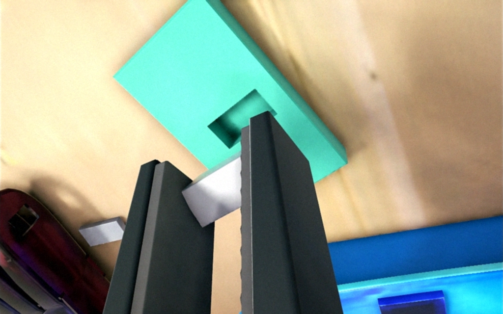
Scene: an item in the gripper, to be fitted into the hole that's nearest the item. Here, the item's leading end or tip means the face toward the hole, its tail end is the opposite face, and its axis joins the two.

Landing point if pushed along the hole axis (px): [253, 119]
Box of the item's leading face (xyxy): [199, 138, 283, 207]
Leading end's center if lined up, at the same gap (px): [224, 174]
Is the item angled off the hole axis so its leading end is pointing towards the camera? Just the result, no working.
No
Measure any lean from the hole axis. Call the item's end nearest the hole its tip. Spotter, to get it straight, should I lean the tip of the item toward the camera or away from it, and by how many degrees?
Toward the camera, 10°
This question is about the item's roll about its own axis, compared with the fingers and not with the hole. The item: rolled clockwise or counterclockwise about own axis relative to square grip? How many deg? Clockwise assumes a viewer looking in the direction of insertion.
9 degrees counterclockwise
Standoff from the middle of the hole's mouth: 31.2 mm
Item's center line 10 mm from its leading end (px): [225, 189]
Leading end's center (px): [239, 174]
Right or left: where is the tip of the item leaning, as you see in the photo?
right
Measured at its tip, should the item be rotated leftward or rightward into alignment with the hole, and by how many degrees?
Leftward, 13°
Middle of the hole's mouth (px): [241, 120]
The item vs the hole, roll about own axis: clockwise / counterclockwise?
Clockwise
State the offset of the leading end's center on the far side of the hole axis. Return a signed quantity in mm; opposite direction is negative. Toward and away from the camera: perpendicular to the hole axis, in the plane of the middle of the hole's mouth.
-1.4
